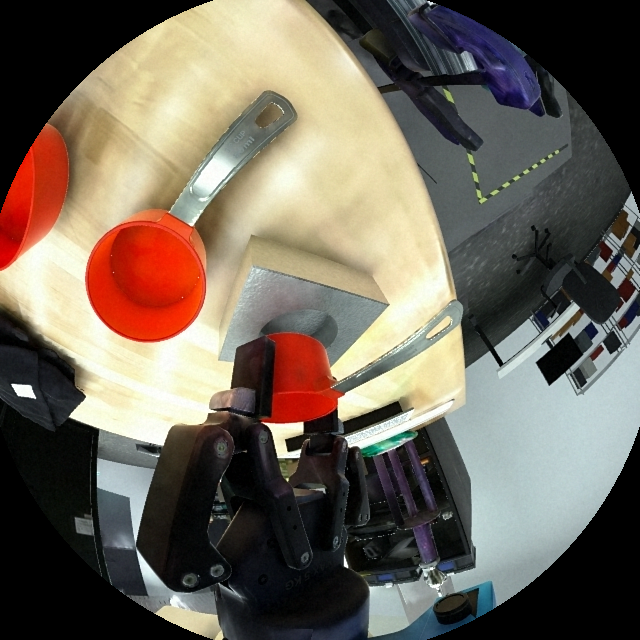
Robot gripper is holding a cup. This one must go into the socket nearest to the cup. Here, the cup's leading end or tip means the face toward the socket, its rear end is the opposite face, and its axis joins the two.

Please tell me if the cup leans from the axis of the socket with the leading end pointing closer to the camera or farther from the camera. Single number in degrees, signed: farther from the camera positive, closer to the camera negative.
0
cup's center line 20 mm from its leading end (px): (286, 385)
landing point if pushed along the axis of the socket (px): (281, 339)
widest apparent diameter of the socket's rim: 82 px
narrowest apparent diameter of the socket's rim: 49 px
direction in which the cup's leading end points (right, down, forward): [-0.15, -0.76, 0.64]
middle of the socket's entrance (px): (298, 338)
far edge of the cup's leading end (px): (289, 374)
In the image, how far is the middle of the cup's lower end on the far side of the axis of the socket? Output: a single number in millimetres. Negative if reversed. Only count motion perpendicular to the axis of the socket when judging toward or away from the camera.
-2
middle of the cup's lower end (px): (284, 355)
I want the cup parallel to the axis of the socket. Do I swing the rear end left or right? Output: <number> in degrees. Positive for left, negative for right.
-6
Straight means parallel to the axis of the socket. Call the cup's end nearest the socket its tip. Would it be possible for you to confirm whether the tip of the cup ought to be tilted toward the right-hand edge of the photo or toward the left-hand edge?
It ought to be tilted toward the left-hand edge.
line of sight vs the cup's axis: 58 deg
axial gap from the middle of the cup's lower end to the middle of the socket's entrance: 12 mm
